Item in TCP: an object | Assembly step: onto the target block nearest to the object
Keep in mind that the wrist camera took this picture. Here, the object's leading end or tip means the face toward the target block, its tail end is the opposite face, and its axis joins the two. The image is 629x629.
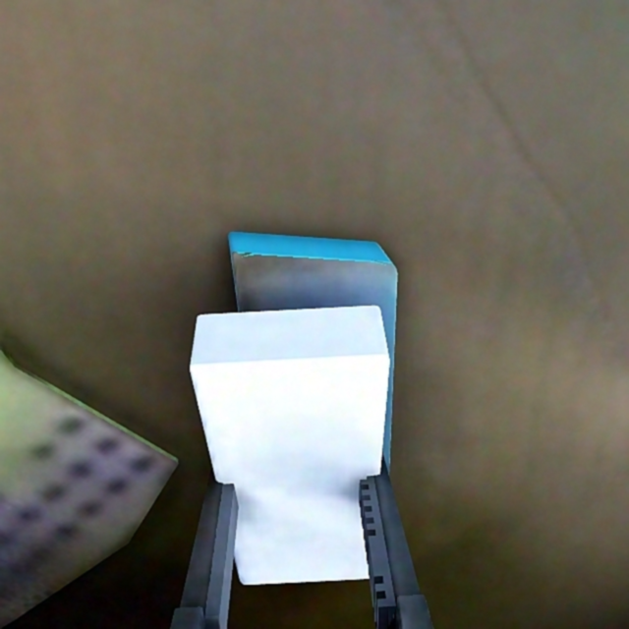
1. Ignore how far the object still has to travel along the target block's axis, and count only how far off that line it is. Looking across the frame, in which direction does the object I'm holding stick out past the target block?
To the left.

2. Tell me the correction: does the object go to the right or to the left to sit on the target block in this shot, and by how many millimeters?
To the right, 10 millimeters

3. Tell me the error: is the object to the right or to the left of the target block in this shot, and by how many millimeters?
To the left, 10 millimeters

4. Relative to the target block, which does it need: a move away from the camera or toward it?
away

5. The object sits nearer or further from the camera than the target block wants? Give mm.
Nearer, 3 mm.

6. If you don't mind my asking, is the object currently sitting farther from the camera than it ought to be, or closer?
closer

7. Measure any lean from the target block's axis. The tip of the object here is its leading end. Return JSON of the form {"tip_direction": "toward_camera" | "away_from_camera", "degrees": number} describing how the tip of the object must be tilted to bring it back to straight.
{"tip_direction": "away_from_camera", "degrees": 12}

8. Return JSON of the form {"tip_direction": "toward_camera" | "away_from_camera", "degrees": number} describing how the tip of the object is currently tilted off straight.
{"tip_direction": "toward_camera", "degrees": 12}

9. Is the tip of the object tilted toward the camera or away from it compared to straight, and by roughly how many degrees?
Toward the camera, 12°

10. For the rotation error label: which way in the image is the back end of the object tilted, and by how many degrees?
Left, 10°

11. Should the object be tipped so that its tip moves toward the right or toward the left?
Its tip should move toward the left.
